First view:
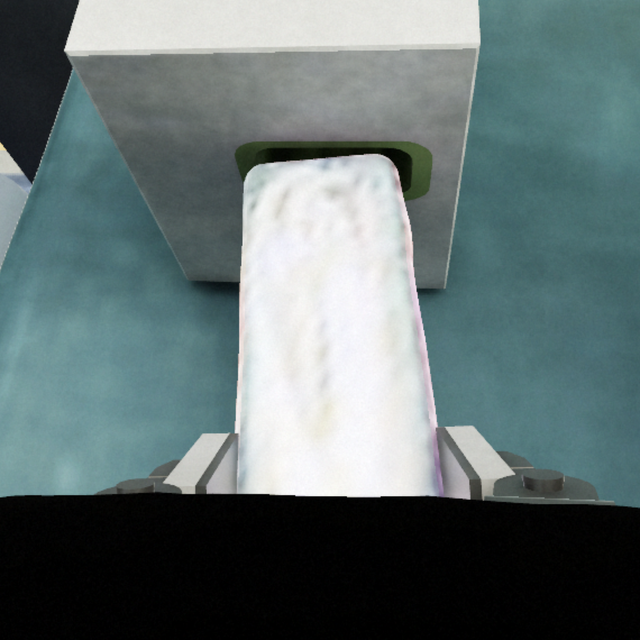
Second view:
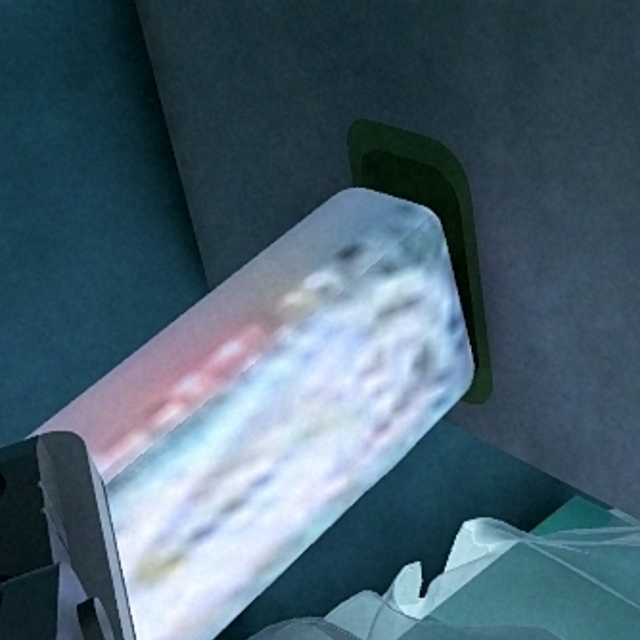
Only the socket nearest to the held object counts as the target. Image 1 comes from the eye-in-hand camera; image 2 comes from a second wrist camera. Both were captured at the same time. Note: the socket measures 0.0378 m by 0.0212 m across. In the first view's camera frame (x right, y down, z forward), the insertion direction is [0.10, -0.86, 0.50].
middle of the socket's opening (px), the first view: (333, 172)
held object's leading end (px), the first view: (321, 175)
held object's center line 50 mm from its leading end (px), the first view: (333, 376)
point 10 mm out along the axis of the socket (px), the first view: (331, 207)
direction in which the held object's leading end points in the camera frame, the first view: [-0.01, -0.82, 0.57]
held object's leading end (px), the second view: (423, 279)
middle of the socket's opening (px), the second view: (420, 267)
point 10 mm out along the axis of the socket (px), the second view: (373, 297)
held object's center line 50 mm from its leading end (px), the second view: (184, 489)
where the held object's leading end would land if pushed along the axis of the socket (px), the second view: (444, 265)
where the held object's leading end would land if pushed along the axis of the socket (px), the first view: (322, 159)

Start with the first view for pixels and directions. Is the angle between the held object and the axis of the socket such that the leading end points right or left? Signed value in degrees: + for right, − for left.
-6

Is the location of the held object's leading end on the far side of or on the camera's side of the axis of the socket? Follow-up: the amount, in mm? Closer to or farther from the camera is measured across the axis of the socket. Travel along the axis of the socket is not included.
camera's side, 5.4 mm

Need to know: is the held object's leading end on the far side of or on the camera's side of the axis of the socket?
camera's side

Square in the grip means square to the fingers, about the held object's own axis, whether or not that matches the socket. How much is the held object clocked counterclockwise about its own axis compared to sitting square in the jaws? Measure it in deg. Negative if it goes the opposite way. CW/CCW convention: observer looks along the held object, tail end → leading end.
1

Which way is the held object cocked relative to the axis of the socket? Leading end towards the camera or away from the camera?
away

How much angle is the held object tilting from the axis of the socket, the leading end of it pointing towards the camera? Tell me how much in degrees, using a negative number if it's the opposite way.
-5

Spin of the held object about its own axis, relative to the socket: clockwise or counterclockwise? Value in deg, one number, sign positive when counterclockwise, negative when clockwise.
-1

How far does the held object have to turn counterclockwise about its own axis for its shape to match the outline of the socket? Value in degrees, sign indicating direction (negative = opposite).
1
